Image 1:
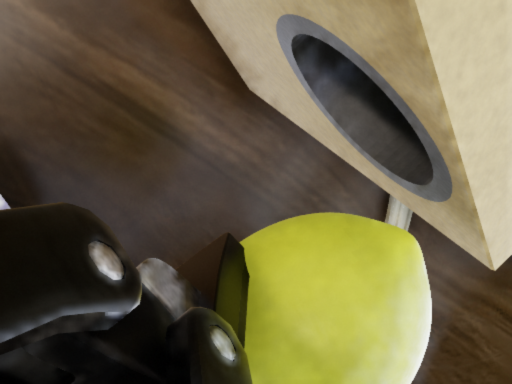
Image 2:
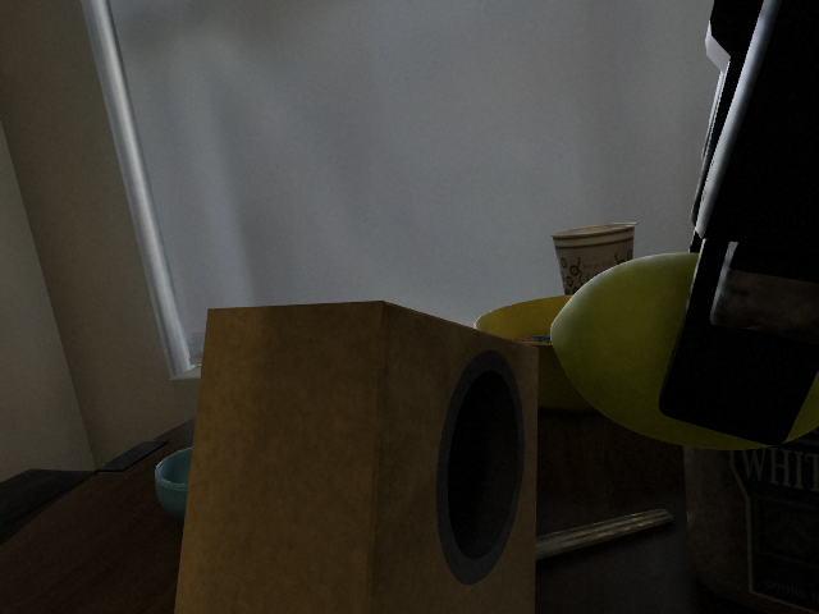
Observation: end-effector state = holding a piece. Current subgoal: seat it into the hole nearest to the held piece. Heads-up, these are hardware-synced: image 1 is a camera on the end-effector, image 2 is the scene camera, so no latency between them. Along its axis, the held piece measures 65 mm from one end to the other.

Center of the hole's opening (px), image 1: (358, 112)
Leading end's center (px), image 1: (414, 237)
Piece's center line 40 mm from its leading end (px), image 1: (269, 357)
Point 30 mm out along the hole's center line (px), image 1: (270, 194)
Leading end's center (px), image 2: (550, 329)
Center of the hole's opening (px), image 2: (488, 461)
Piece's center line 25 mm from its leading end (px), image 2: (655, 345)
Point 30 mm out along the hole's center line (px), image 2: (607, 476)
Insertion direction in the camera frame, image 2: [-0.86, 0.03, 0.51]
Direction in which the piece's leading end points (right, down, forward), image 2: [-0.90, -0.13, 0.41]
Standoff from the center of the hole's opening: 1.58 cm
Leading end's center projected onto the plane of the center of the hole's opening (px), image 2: (493, 330)
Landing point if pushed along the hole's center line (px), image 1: (469, 185)

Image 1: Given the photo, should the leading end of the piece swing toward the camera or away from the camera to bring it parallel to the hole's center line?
Away

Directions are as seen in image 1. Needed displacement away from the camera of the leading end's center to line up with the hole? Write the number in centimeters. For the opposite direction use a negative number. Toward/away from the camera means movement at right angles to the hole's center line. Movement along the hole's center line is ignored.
1.99

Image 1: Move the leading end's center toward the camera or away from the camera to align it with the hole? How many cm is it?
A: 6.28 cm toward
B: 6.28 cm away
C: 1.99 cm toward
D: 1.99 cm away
D

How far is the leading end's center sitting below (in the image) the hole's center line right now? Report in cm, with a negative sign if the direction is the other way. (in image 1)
2.88

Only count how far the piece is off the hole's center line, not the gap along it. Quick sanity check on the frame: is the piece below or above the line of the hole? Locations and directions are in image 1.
Below
